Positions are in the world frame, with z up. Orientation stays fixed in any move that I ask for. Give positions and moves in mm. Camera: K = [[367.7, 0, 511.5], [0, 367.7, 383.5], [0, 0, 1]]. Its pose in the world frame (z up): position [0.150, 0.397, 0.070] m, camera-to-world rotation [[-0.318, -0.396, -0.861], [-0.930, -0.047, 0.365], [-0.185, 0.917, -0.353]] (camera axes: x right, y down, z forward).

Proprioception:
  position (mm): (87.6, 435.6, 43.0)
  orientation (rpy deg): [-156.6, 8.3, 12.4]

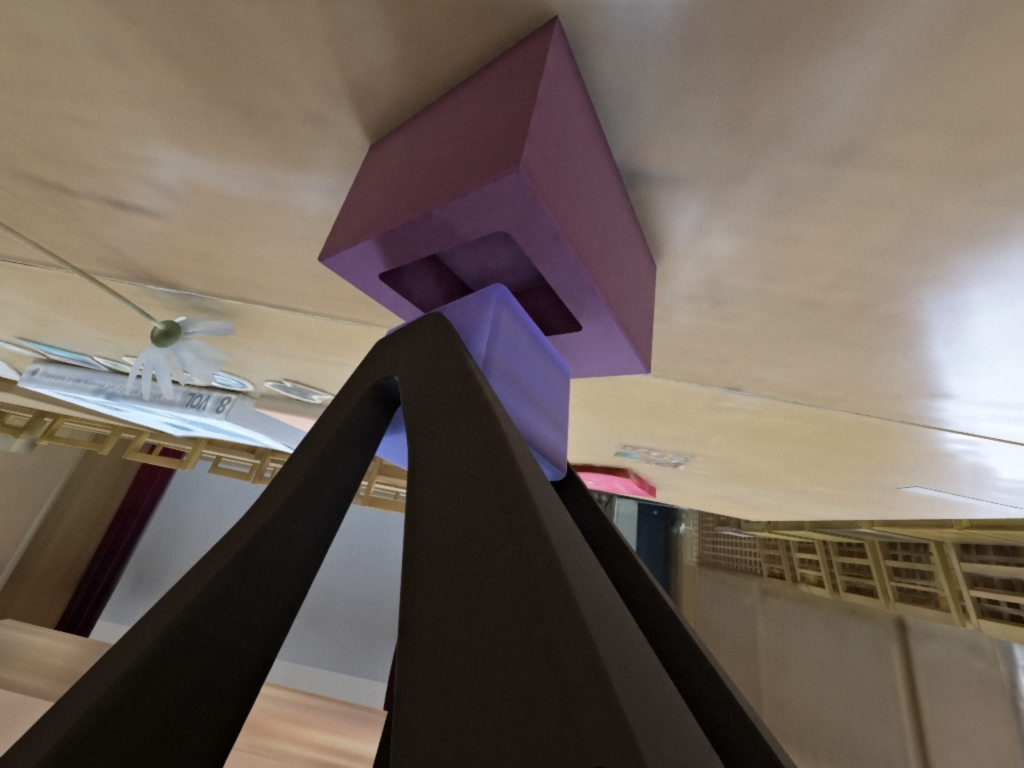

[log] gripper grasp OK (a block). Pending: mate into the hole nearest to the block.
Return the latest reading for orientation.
[-156.6, 8.3, 12.4]
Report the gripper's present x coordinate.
87.6 mm
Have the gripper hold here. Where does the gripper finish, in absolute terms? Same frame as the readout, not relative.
(87.6, 435.6, 43.0)
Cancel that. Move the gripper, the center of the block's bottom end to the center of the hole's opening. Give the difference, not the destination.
(4.5, -0.3, -8.1)
